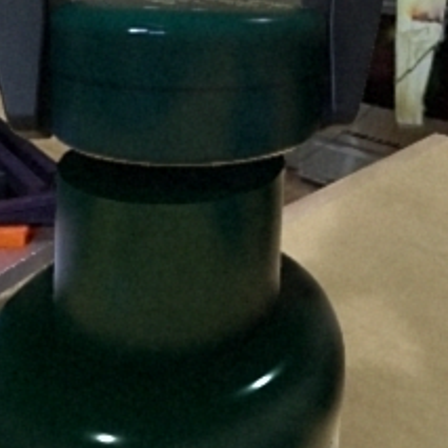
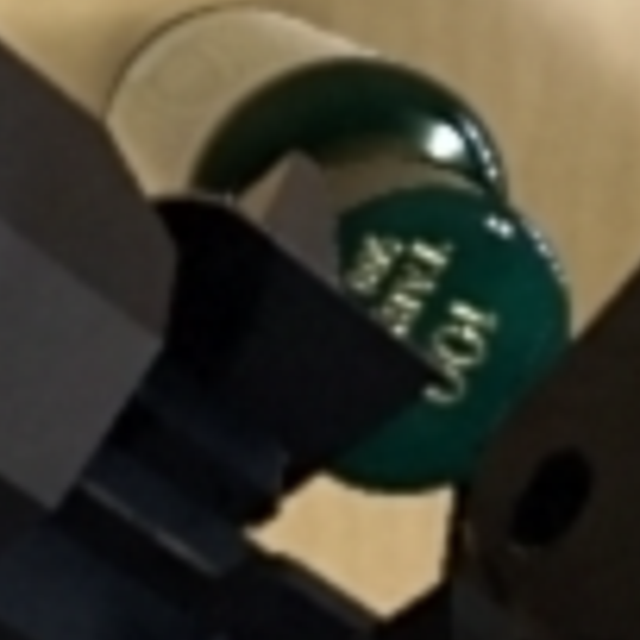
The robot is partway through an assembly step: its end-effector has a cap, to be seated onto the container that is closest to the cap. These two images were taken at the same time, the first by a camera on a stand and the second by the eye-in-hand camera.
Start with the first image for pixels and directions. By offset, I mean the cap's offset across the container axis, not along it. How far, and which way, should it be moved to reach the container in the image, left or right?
2 mm left

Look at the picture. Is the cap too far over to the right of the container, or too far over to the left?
right

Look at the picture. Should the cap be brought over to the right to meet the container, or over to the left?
left

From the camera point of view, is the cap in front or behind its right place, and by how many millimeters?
Behind, 6 mm

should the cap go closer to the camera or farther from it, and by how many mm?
closer to the camera, 6 mm
